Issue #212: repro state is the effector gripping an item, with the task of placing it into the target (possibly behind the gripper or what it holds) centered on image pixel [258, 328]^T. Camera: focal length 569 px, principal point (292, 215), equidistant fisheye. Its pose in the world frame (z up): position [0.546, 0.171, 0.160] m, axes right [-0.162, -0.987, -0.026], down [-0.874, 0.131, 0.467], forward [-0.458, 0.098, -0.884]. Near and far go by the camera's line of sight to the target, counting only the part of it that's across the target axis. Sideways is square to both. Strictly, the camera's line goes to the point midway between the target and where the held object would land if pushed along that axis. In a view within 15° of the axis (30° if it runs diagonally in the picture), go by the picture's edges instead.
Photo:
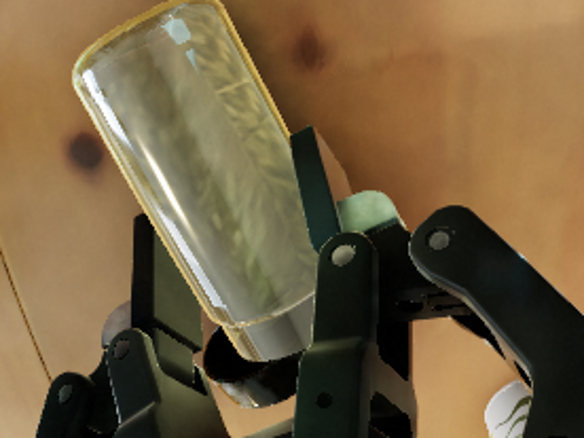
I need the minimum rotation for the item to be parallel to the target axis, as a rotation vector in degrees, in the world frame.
[3, -8, 4]

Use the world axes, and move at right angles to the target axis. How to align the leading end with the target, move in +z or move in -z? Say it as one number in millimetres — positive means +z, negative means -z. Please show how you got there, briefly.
Move right ≈ -11.7 mm, along [0.35, -0.83, -0.43]
Move away from the camera ≈ 17.1 mm, along [-0.17, 0.39, -0.90]
z: -11.7 × -0.43 + 17.1 × -0.9 = -10.4 mm
So: -10.4

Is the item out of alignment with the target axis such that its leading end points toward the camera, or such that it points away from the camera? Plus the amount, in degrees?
Toward, 6°

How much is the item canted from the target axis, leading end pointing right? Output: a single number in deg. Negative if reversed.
-7

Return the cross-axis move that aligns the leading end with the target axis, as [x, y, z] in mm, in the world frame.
[-7.0, 16.4, -10.5]

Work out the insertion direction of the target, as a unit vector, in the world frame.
[-0.92, -0.39, 0.01]

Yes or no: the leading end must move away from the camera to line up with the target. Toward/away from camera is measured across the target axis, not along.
Yes
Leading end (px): (298, 315)
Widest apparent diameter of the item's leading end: 140 px
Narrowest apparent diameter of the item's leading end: 59 px
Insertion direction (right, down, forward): [0.53, 0.76, 0.38]
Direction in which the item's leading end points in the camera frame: [0.45, 0.85, 0.27]
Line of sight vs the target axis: 61°
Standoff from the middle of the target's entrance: 4.7 mm
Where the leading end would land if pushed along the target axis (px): (306, 326)
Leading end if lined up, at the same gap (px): (249, 318)
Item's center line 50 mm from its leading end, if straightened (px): (192, 177)
